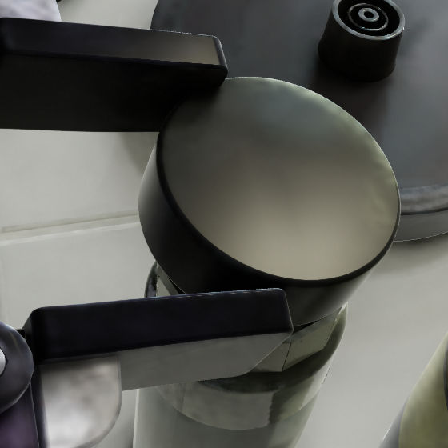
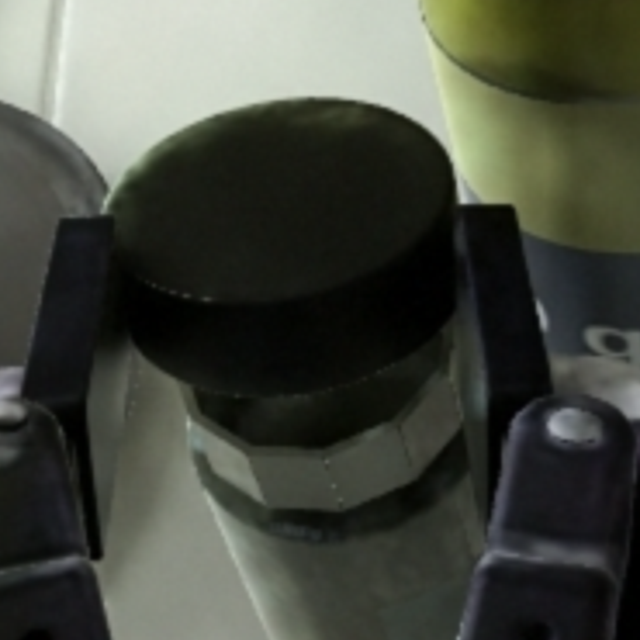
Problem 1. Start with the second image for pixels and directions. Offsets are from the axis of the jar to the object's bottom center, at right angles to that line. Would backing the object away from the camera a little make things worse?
No
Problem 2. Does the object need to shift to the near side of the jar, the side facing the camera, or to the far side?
far
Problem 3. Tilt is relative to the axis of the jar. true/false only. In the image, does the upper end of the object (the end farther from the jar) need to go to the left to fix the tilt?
true
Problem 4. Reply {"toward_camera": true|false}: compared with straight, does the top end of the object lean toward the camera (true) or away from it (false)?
{"toward_camera": false}
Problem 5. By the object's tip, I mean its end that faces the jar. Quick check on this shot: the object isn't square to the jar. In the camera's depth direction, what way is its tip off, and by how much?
Toward the camera, 9°
